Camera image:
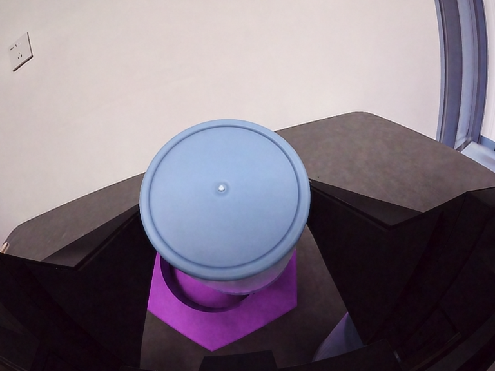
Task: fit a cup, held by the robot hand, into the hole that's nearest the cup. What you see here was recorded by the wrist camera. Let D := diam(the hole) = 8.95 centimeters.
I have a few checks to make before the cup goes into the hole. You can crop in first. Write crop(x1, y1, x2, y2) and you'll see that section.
crop(110, 90, 390, 370)
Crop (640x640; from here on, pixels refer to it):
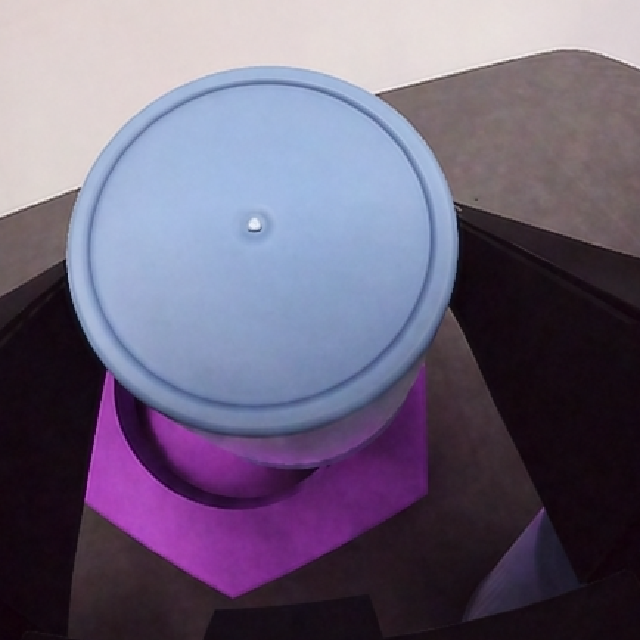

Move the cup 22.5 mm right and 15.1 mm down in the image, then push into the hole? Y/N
No. That move goes the wrong way. Tilt the cup's tail end 3° down in the image, pivoting on its leading end. Move the cup 22.5 mm left and 15.1 mm down in the image. Then push it straight in.

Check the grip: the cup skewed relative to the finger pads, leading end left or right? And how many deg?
right, 1°

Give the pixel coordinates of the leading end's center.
(293, 344)

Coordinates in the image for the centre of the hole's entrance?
(230, 388)

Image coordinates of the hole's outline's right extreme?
(356, 389)

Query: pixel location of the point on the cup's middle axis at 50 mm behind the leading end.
(282, 314)

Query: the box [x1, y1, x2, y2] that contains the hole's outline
[113, 267, 356, 509]

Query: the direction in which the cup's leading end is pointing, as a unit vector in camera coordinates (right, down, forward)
[0.01, 0.39, 0.92]

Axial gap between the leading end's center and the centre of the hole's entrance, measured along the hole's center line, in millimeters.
Hard to tell when looking along the axis: about 0 to 17 mm. A side view would settle it.

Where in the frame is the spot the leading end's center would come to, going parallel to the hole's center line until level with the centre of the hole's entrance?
(294, 347)
